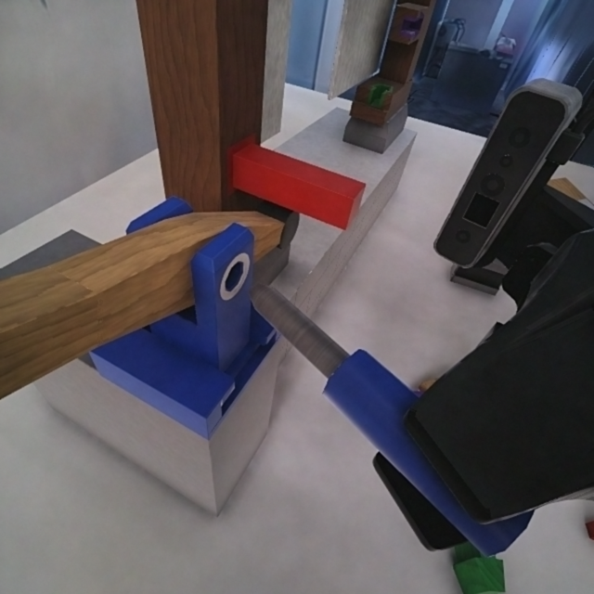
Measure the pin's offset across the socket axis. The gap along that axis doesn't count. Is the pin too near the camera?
Yes
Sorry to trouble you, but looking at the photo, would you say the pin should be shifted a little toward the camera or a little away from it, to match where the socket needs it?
away
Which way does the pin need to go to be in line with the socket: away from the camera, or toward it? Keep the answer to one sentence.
It needs to go away from the camera.
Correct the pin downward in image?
No
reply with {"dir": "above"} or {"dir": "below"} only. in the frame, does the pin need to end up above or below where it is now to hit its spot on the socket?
{"dir": "above"}
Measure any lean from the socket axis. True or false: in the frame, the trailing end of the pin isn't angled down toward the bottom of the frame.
False
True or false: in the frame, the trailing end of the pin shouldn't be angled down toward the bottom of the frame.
True
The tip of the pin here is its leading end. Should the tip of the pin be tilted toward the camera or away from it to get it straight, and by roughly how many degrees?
Toward the camera, 13°
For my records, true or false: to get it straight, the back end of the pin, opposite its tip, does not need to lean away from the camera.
False
